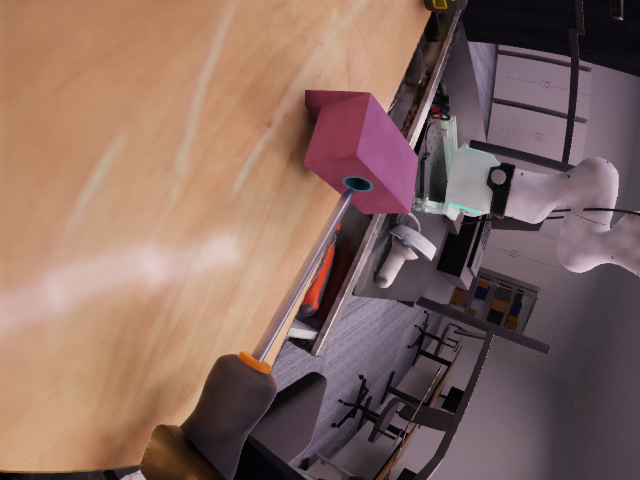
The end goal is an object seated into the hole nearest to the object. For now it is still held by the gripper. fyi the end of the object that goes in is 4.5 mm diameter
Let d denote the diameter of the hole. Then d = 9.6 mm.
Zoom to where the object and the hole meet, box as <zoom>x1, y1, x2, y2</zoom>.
<zoom>310, 150, 410, 250</zoom>
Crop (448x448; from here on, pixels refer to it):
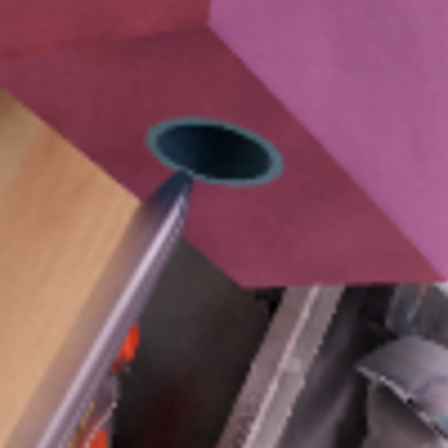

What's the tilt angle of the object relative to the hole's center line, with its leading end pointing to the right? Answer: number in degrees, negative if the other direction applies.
+15

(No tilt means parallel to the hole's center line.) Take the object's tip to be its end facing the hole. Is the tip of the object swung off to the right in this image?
Yes.

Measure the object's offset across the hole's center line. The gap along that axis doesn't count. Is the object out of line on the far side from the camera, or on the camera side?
On the far side from the camera, 2.3 mm.

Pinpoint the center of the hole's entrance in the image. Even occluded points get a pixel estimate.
(214, 153)

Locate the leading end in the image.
(185, 175)

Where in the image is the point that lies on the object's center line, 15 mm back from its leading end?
(101, 322)

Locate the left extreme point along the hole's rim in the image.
(157, 139)

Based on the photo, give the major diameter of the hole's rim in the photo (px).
118

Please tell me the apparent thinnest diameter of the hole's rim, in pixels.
52

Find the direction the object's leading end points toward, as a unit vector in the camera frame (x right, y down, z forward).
[0.48, -0.84, 0.27]

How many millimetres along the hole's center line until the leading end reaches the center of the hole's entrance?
1.6 mm

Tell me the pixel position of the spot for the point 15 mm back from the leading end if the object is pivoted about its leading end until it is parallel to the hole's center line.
(145, 341)

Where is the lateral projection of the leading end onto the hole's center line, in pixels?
(210, 169)

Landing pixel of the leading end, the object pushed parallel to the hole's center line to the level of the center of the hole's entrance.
(188, 159)
